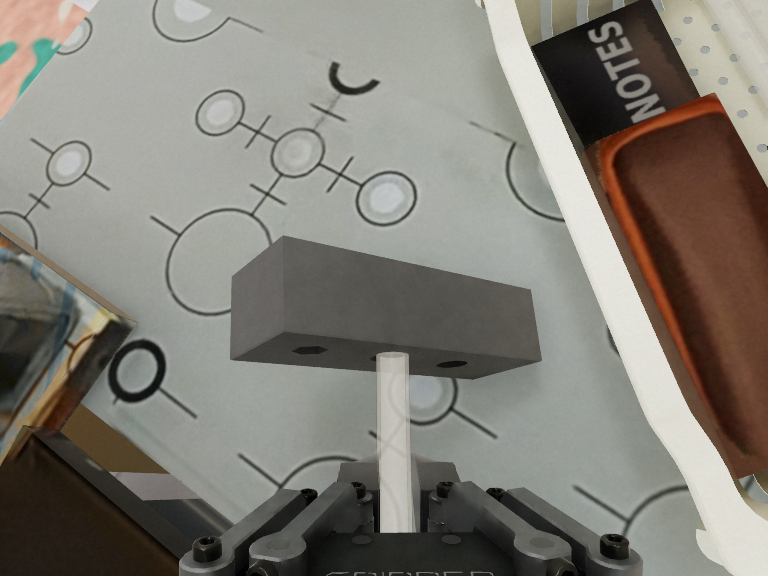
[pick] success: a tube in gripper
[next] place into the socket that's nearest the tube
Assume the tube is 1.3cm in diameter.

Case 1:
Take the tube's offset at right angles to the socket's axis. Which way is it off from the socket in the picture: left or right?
Right
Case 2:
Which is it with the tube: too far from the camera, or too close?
Too close to the camera, 7 mm.
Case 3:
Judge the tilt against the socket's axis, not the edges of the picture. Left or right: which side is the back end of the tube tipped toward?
Left
